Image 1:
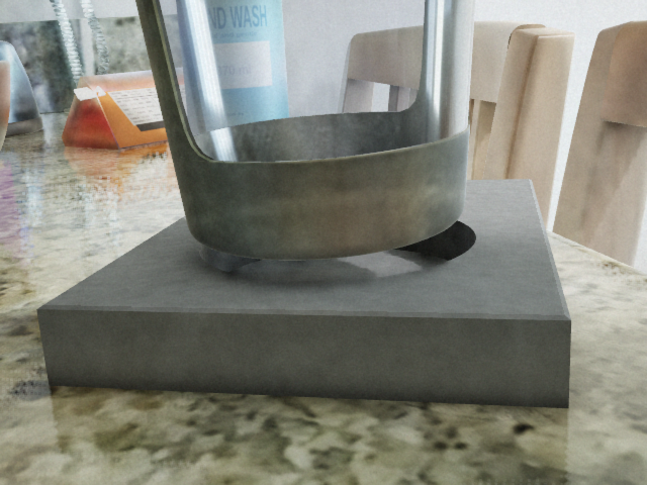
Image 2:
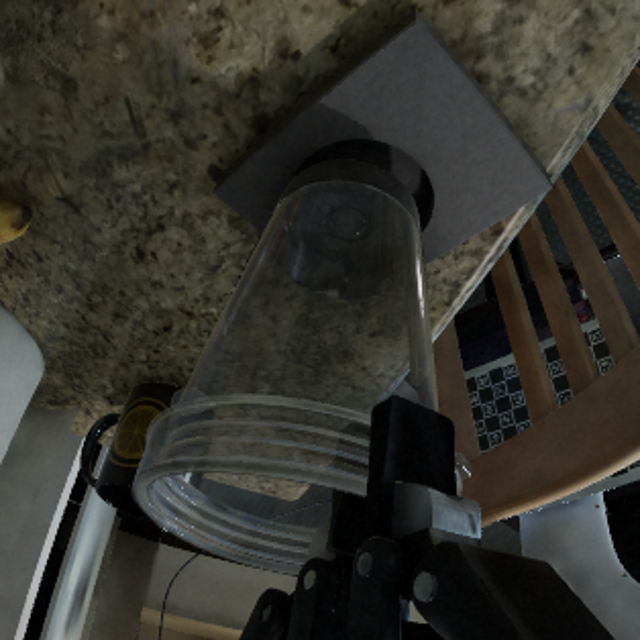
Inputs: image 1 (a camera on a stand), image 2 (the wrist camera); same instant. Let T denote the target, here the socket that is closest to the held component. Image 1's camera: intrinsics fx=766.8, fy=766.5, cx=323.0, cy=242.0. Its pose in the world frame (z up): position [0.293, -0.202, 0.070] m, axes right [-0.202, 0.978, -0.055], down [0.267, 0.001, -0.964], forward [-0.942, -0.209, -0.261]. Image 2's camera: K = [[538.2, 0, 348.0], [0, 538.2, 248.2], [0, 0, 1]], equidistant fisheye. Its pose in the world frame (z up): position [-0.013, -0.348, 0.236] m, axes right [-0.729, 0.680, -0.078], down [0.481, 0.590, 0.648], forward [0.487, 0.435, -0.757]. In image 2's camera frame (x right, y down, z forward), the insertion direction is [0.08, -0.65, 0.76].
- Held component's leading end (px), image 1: [326, 221]
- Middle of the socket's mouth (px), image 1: [336, 238]
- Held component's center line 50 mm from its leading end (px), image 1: [310, 15]
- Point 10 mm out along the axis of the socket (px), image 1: [334, 201]
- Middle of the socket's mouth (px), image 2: [361, 202]
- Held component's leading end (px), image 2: [348, 216]
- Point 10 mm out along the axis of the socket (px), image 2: [360, 214]
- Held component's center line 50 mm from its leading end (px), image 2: [335, 287]
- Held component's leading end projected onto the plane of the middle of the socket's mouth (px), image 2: [349, 208]
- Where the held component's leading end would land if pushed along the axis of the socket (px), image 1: [328, 245]

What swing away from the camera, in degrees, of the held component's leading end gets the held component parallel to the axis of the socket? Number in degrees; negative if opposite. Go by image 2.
1

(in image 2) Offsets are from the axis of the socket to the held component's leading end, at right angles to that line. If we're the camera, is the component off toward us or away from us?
away from us

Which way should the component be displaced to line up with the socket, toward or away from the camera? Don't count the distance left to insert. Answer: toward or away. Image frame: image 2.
toward

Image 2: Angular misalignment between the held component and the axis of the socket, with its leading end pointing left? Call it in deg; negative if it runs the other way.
-2

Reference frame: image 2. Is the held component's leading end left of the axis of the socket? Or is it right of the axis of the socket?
Left

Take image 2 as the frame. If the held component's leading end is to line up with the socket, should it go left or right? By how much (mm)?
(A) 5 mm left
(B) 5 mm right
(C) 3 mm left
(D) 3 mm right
B
